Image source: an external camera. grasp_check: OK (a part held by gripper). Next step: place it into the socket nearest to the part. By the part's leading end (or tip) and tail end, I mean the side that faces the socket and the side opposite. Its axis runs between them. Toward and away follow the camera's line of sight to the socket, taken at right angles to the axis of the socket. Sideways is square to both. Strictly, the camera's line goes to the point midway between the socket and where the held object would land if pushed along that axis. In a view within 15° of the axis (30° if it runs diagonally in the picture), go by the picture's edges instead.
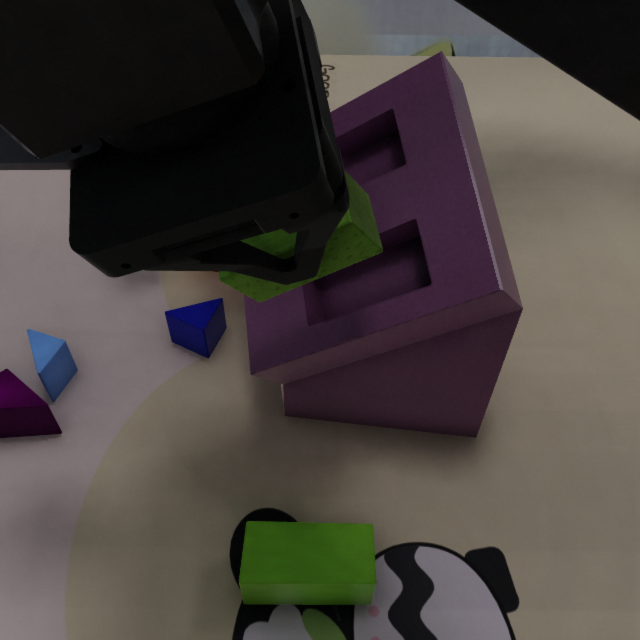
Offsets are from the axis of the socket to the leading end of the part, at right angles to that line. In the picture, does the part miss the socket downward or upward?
It misses downward in the picture.

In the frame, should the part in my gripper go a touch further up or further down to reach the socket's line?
up
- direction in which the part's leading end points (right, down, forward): [0.50, 0.30, 0.81]
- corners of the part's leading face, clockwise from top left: x=251, y=250, x=370, y=194, x=384, y=252, x=258, y=306
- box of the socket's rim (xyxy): [299, 217, 431, 329]

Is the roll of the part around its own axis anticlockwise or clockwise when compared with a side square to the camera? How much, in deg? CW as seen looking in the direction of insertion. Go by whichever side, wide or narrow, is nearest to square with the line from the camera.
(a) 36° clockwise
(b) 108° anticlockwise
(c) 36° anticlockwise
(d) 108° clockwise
a
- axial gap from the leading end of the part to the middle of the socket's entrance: 40.7 mm
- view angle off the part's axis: 40°

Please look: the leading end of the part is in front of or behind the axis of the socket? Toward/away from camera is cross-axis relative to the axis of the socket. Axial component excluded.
in front

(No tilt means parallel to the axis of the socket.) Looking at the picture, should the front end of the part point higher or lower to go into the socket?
higher
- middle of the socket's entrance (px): x=360, y=275
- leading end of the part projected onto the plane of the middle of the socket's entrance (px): x=361, y=280

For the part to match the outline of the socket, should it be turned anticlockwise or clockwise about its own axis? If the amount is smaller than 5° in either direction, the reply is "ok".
ok

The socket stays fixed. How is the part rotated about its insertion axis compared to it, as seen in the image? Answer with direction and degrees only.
counterclockwise 3 degrees
